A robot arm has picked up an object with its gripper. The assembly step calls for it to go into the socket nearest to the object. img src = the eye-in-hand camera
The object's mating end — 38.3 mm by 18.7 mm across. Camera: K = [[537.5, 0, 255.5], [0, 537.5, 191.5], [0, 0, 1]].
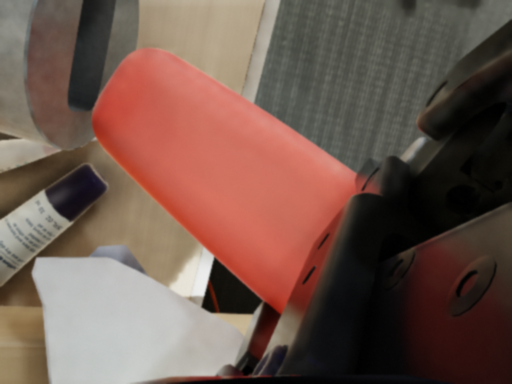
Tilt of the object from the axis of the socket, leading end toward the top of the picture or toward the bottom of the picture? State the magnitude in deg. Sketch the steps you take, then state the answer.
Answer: Leading end at [115, 82]
50 mm back along its center line: [237, 178]
If it were straight, that would be at [269, 124]
The difference has a component of 58.6 px toward the bottom of the picture
At about 3.39 px/mm, that's 58.6 / 3.39 = 17.3 mm
Its tail end leans asin(17.3 / 50) = 20° that way, so its leading end points toward the top of the picture
So: 20 degrees up
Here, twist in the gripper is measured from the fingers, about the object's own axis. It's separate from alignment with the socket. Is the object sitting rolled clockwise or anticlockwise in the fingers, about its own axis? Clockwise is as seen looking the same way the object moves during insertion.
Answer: clockwise
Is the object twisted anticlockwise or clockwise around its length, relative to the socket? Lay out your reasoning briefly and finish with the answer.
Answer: Across its leading end, its midline runs from [98, 109] to [133, 55]
Matched to the socket, that would run from [100, 110] to [131, 54]
So it's rolled about 7° clockwise
So: clockwise
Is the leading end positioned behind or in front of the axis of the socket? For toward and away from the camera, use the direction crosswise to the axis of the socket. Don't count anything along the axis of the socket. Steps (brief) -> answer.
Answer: Leading end at [115, 82], socket at [92, 46]
Gap along the axis ≈ 6.1 mm
Pushed straight in, it lands at [97, 78]
Its miss has a component of 11.7 px away from the viewer
Scale that way ≈ 1.57 px/mm
Offset = 11.7 / 1.57 = 7.5 mm
So: behind
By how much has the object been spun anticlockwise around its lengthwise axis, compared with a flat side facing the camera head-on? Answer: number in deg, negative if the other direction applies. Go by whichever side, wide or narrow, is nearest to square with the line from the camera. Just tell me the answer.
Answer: 9
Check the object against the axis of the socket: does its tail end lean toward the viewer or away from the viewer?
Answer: toward
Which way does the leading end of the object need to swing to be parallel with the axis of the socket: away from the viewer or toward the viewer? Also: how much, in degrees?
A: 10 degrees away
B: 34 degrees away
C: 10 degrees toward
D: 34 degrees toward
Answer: C
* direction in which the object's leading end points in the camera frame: [-0.76, -0.60, 0.23]
